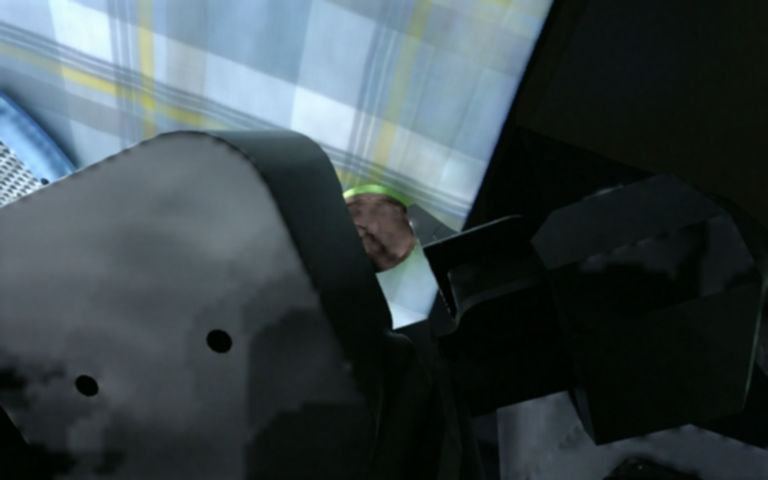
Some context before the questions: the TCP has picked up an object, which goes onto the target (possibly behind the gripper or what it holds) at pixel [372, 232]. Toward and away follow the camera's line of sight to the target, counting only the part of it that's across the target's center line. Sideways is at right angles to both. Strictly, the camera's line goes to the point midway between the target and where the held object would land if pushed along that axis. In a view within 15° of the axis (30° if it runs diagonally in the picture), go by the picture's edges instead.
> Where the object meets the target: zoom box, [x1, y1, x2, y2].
[310, 150, 480, 320]
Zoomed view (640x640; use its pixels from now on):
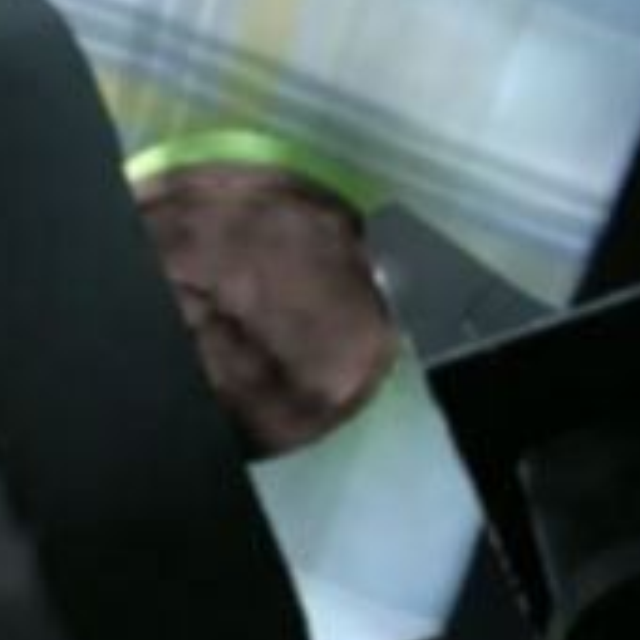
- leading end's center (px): [220, 307]
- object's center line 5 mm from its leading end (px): [219, 329]
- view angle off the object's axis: 31°
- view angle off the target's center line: 33°
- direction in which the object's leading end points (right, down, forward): [-0.01, -0.53, 0.85]
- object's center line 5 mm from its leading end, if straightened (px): [211, 328]
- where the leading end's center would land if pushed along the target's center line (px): [231, 283]
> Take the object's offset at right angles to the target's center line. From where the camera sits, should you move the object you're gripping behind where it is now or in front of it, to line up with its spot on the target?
Behind
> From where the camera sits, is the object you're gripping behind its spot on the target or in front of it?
In front
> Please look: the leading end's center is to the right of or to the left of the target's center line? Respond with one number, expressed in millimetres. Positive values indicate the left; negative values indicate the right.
2
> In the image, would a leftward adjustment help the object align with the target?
No
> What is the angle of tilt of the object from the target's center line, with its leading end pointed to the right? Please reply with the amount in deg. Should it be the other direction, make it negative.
-11
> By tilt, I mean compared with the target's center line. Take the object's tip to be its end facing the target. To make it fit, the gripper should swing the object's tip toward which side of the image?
Right
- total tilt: 11°
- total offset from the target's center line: 4 mm
